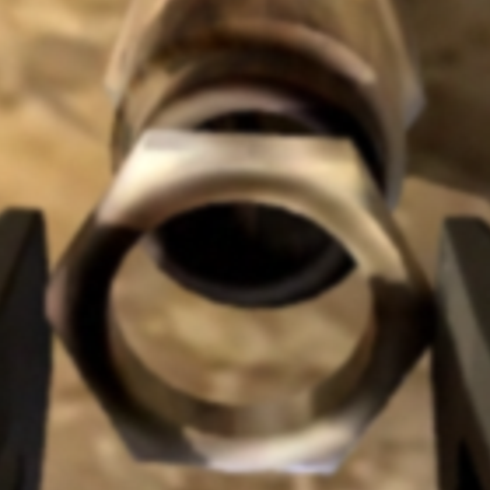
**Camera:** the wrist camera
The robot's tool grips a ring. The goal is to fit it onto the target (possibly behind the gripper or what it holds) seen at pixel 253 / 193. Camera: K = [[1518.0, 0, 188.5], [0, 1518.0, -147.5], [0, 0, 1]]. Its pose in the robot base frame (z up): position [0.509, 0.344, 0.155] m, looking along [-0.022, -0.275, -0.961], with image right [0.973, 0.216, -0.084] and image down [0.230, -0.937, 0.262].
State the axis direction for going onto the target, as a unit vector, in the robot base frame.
[0.00, 0.00, -1.00]

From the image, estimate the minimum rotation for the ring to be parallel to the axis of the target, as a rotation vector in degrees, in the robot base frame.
[1, -2, 0]

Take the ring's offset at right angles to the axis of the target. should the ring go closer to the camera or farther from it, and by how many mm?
closer to the camera, 2 mm

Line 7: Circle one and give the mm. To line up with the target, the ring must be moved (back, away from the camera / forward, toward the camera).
Forward, toward the camera, 2 mm

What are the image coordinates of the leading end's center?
(241, 291)

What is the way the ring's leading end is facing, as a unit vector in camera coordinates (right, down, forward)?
[0.05, -0.26, 0.97]

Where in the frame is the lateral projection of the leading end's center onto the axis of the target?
(247, 269)

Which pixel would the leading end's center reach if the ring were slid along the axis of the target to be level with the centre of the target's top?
(248, 214)
